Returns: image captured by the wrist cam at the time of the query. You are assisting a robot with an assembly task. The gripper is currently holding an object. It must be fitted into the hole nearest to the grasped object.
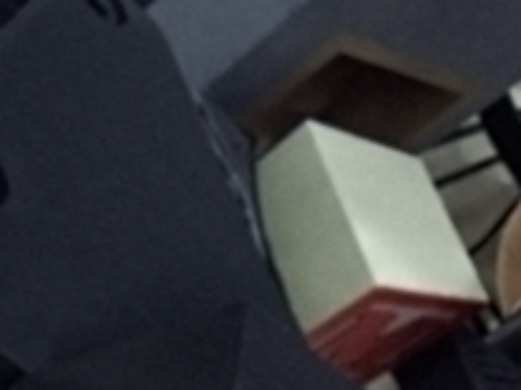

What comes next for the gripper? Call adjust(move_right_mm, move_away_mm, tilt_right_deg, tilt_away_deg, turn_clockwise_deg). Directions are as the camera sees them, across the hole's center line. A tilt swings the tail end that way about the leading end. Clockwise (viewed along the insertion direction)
adjust(8.7, 0.3, -4, 3, -4)
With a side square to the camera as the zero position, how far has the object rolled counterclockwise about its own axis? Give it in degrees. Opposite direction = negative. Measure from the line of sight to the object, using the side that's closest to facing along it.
32.7
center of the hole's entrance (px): (338, 128)
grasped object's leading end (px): (302, 186)
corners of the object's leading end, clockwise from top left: (181, 218), (306, 115), (417, 154), (300, 245)
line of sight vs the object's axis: 60.9 degrees
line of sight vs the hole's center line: 61.4 degrees
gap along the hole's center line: 8.7 mm
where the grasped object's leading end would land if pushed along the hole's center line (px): (289, 143)
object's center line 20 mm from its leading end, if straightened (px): (337, 295)
